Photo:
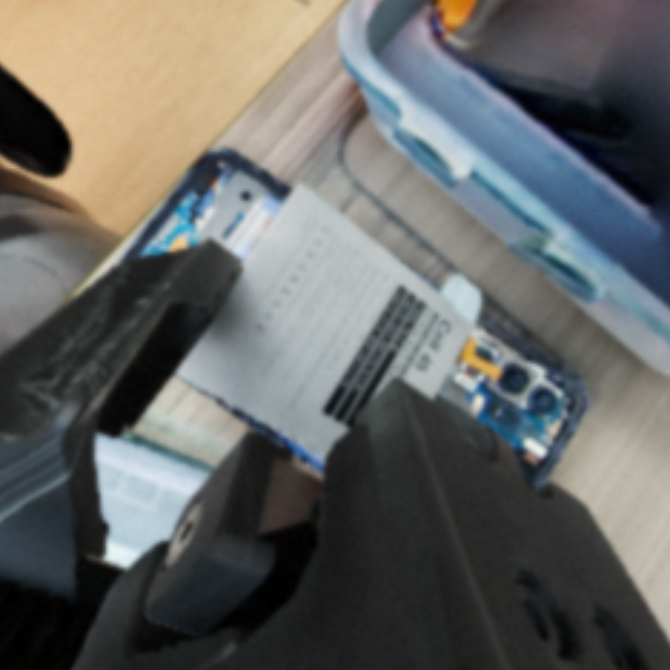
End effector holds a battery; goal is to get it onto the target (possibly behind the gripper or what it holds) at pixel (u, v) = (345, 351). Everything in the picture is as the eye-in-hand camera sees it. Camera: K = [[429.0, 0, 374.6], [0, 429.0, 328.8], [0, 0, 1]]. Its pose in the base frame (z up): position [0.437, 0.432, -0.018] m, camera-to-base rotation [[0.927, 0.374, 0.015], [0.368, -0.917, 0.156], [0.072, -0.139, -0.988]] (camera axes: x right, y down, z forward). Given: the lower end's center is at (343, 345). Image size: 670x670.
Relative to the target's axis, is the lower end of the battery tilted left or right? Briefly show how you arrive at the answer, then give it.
Lower end at (343, 345)
10 mm back along its center line: (355, 348)
If it were straight, that would be at (343, 341)
The difference has a component of 11.9 px right
At about 3.66 px/mm, that's 11.9 / 3.66 = 3.3 mm
Its tail end leans asin(3.3 / 10) = 19° that way, so its lower end points left
Answer: left
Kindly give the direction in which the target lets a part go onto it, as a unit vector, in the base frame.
[0.00, 0.00, -1.00]
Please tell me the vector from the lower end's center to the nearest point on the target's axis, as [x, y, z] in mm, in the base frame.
[0.7, 0.0, 0.0]
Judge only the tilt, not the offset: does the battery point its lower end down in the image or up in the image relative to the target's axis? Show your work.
Lower end at (343, 345)
10 mm back along its center line: (355, 348)
If it were straight, that would be at (343, 341)
The difference has a component of 6.2 px down in the image
At about 3.64 px/mm, that's 6.2 / 3.64 = 1.7 mm
Its tail end leans asin(1.7 / 10) = 10° that way, so its lower end points up in the image
Answer: up
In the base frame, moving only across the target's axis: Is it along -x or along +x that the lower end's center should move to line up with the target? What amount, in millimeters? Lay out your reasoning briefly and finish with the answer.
Move right ≈ 0.6 mm, along [0.93, 0.37, 0.00]
Move down in the image ≈ 0.2 mm, along [0.37, -0.93, 0.00]
x: 0.6 × 0.93 + 0.2 × 0.37 = 0.6 mm
Answer: +x, 0.6 mm
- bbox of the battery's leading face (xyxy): [163, 178, 479, 491]
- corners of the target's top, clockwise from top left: (216, 137), (599, 389), (489, 588), (76, 310)
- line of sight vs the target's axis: 5 degrees
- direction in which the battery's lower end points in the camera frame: [-0.39, -0.04, 0.92]
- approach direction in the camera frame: [-0.07, 0.14, 0.99]
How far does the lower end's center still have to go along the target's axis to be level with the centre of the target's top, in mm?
Can't tell exactly when looking along the axis: roughly 11 to 26 mm. A look from the side would help.
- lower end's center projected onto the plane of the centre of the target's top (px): (343, 350)
